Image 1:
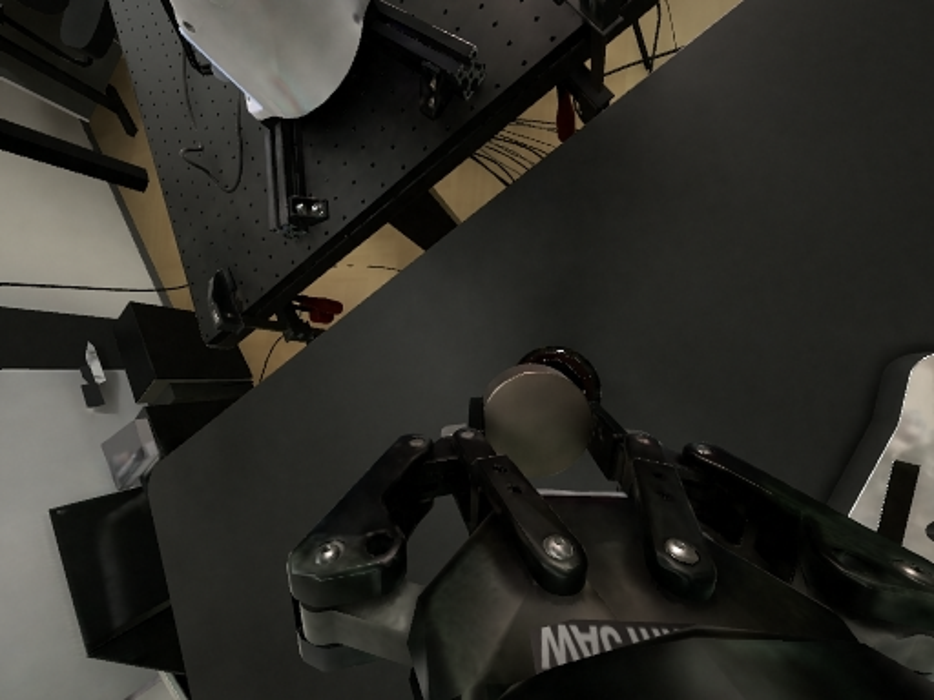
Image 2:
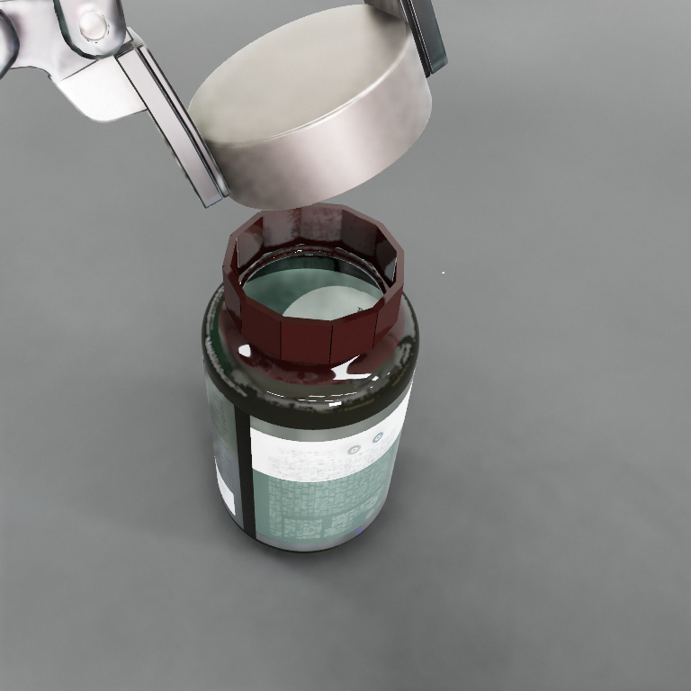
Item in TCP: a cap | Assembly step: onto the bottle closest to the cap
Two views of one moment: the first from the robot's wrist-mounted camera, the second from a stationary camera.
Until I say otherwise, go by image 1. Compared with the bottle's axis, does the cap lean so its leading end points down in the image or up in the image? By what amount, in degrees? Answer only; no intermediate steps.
15° up
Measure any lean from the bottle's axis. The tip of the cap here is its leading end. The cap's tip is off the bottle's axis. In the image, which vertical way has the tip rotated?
Up
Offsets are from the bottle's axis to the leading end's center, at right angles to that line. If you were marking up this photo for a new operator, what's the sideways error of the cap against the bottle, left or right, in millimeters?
Left, 6.0 mm
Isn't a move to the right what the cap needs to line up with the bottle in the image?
Yes
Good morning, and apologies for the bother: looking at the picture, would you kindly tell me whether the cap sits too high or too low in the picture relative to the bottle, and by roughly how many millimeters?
Too low, by 9.0 mm
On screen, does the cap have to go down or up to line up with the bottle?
Up
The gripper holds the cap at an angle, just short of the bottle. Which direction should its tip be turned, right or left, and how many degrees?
Right, 20 degrees
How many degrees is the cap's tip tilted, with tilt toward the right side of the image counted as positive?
-20°
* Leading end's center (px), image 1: x=529, y=412
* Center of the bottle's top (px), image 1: x=547, y=392
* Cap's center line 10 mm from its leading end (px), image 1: x=533, y=420
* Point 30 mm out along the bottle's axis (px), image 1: x=540, y=396
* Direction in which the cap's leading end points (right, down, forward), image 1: [0.02, -0.18, 0.98]
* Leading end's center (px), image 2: x=323, y=136
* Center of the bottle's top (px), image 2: x=315, y=258
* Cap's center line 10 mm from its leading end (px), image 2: x=307, y=100
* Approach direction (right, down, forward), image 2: [-0.07, 0.65, 0.76]
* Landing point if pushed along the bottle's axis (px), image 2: x=318, y=231
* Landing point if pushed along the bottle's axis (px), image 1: x=538, y=406
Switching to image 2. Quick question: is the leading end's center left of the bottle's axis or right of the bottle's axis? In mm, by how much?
0.5 mm right
